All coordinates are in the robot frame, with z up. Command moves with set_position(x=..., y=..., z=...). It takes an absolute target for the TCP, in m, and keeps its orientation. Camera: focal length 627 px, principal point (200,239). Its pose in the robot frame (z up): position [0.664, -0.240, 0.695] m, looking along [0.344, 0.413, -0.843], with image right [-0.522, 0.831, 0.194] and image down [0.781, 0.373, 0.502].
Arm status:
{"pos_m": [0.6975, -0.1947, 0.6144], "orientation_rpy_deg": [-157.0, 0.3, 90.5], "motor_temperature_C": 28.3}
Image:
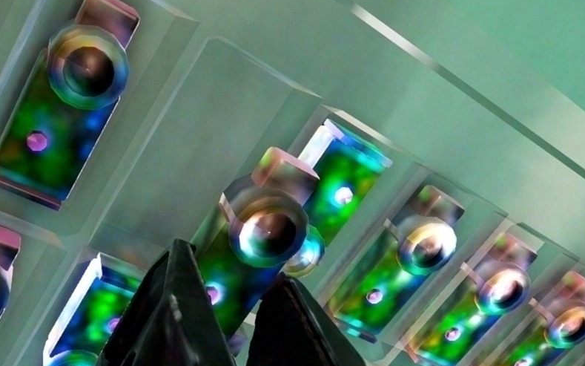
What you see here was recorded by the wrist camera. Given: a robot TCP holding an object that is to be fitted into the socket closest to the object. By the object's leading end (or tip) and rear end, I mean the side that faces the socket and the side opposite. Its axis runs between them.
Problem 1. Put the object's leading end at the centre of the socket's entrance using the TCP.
set_position(x=0.6929, y=-0.2009, z=0.6044)
